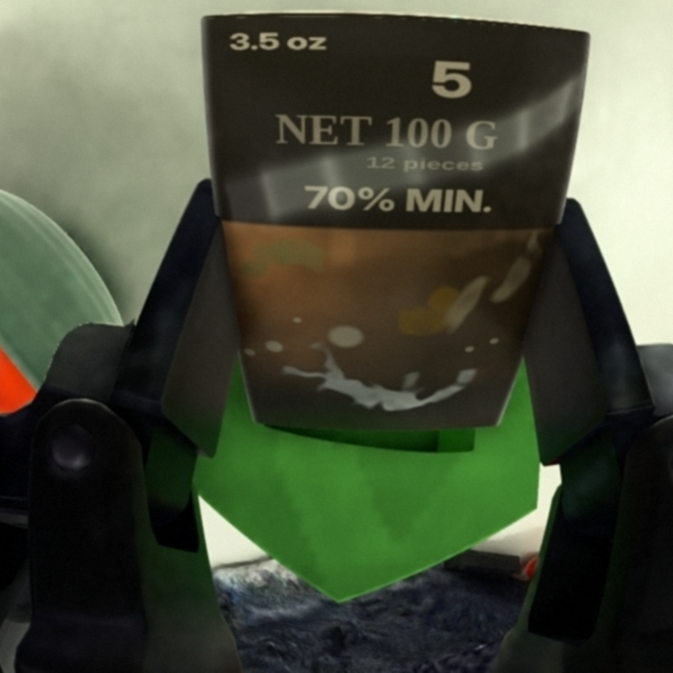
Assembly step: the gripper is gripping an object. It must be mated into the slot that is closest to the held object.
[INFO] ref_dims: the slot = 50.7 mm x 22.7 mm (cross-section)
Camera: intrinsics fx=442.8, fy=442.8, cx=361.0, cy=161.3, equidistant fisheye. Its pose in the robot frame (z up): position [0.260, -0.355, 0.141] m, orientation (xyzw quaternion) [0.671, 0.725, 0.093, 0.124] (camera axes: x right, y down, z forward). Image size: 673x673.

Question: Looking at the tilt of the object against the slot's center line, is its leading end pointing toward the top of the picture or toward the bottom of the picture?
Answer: Down
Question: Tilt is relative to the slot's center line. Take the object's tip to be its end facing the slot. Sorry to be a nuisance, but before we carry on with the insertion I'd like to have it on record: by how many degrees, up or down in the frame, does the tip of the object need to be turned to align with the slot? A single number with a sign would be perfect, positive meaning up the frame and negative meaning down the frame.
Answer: +31°
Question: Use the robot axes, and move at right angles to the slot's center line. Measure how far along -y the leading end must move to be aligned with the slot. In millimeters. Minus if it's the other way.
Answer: 0.0
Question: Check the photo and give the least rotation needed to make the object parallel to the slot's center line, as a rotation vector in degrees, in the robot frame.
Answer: [-2, 31, -8]
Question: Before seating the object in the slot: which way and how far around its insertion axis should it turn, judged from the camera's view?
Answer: clockwise 5°
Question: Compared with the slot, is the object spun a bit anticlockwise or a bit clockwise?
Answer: anticlockwise
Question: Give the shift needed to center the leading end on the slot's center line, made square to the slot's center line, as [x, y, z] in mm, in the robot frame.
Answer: [0.0, 0.0, -0.1]
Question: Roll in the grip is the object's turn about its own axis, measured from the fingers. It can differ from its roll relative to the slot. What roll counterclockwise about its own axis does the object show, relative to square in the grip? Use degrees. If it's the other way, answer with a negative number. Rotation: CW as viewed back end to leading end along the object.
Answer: 1
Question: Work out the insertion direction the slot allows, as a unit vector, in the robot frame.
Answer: [0.83, -0.10, -0.55]
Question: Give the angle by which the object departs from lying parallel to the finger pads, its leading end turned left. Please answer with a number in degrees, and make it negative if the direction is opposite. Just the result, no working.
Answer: 0
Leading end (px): [377, 394]
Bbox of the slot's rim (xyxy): [251, 333, 479, 455]
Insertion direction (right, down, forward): [-0.12, 0.61, 0.78]
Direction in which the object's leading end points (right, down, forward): [-0.02, 0.94, 0.35]
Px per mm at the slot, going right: 4.4
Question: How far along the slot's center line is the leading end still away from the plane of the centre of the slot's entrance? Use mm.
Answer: Can't tell exactly from nearly end-on: probably 1 to 13 mm. A side view would help.
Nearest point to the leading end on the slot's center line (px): [377, 394]
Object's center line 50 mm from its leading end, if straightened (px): [448, 329]
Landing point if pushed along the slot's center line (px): [371, 399]
